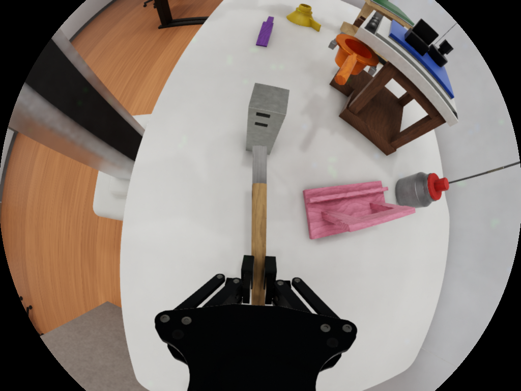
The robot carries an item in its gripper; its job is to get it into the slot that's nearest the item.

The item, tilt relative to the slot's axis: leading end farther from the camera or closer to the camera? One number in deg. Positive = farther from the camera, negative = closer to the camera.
-6

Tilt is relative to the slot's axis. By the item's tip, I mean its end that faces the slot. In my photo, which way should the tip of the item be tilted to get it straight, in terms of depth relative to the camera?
Away from the camera

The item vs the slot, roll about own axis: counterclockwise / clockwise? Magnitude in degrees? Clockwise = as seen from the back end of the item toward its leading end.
Unclear from this view: probably between 24° clockwise and 10° counterclockwise. A closer look or another angle would help.

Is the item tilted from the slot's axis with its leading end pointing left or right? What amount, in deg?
10° left

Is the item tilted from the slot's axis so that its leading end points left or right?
left

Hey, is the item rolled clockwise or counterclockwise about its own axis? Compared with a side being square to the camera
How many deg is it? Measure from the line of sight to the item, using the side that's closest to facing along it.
Unclear from this view: somewhere between 36° clockwise and 2° clockwise. A closer look or another angle would help.

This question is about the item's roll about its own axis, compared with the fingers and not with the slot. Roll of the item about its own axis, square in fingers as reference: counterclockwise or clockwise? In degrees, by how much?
Can't tell exactly from this view: somewhere between 20° clockwise and 14° counterclockwise. I'd look again from closer, or from another side.
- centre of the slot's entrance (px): (263, 115)
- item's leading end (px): (259, 146)
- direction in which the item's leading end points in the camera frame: [0.01, -1.00, 0.05]
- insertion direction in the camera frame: [0.17, -0.97, 0.16]
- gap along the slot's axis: 28.5 mm
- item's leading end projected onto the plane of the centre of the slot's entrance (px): (266, 115)
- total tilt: 11°
